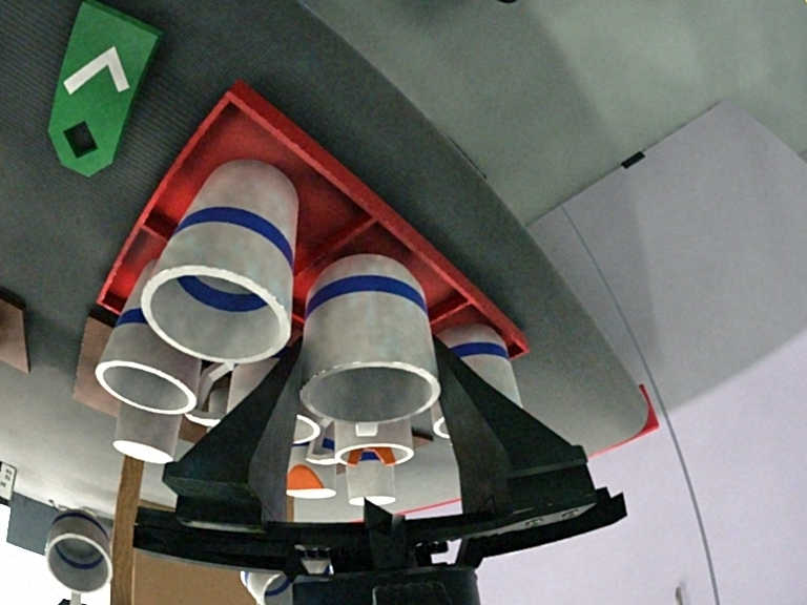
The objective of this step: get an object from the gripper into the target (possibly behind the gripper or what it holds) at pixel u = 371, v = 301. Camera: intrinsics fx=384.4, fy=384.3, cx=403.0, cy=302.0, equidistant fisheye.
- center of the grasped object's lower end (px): (364,290)
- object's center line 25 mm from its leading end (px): (366,331)
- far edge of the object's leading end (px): (366,321)
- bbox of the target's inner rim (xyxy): [270, 220, 469, 355]
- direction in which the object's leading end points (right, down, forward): [-0.10, -0.76, 0.64]
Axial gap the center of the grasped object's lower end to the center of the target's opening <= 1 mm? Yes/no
no
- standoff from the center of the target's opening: 4.9 mm
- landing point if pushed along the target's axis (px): (364,283)
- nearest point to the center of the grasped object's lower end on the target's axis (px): (372,308)
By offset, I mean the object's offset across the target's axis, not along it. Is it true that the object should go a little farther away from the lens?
Yes
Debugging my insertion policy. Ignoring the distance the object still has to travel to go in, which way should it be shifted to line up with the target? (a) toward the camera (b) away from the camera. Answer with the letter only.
b
